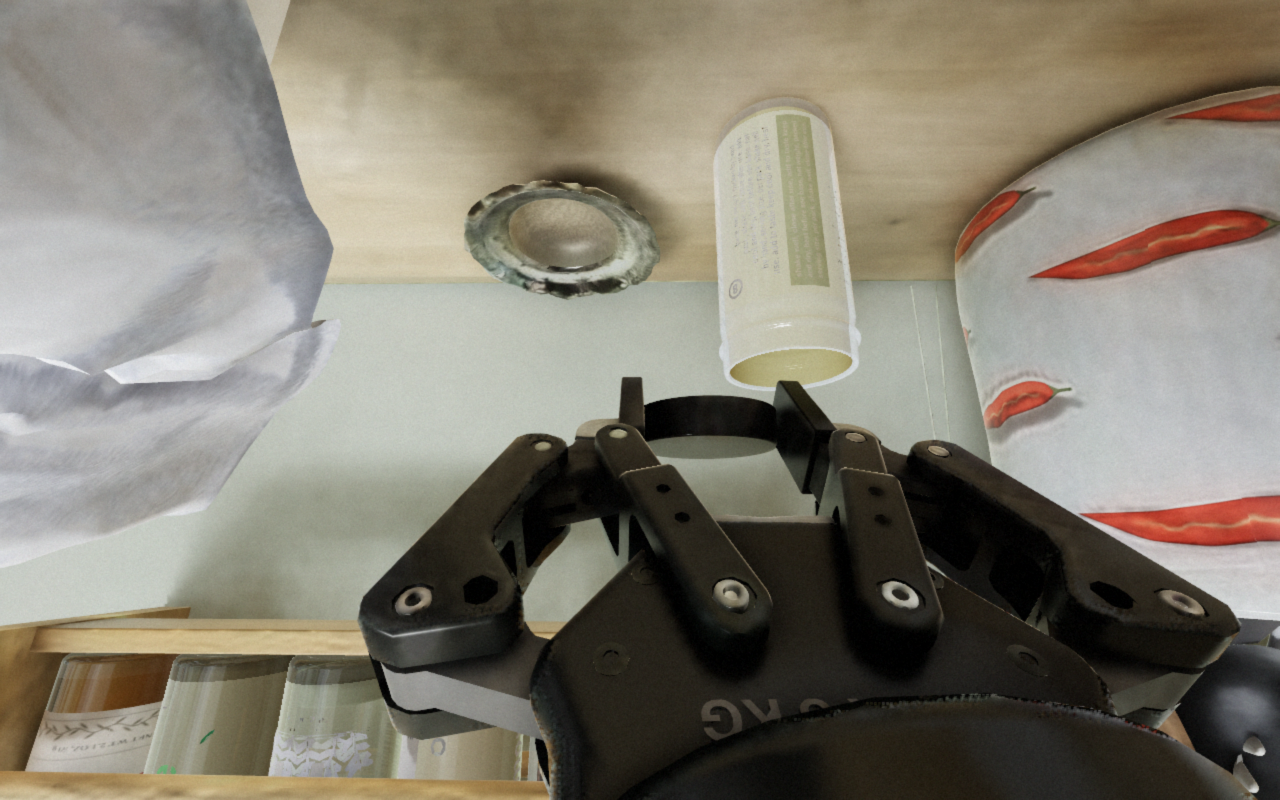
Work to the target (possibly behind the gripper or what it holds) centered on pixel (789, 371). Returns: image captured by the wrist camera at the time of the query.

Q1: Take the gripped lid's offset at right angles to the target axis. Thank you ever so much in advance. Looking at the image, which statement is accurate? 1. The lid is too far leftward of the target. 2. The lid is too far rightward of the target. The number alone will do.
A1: 1

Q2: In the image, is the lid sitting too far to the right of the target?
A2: No

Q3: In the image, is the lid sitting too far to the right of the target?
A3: No

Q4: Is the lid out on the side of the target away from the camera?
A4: Yes

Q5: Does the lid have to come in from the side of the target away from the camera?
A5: Yes

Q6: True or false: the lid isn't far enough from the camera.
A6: False
